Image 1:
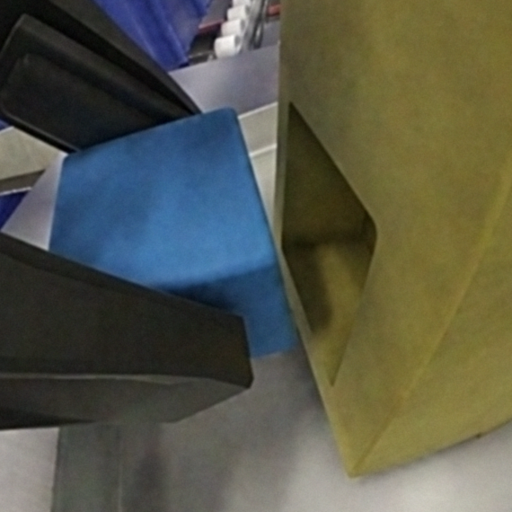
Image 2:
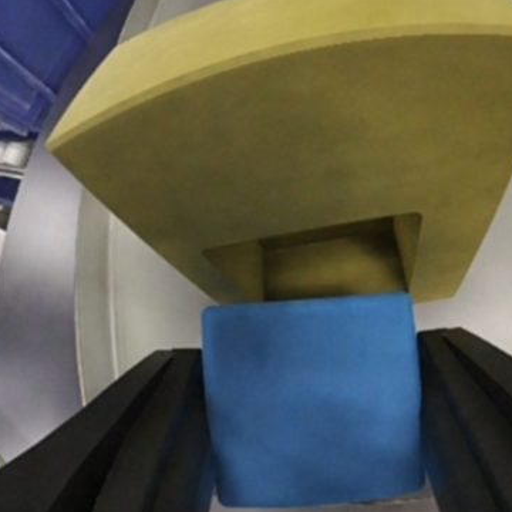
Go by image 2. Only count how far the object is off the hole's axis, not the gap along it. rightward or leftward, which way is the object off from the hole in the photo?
leftward
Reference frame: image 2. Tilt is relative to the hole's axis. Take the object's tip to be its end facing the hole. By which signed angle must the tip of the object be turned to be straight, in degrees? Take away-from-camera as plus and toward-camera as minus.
+13°
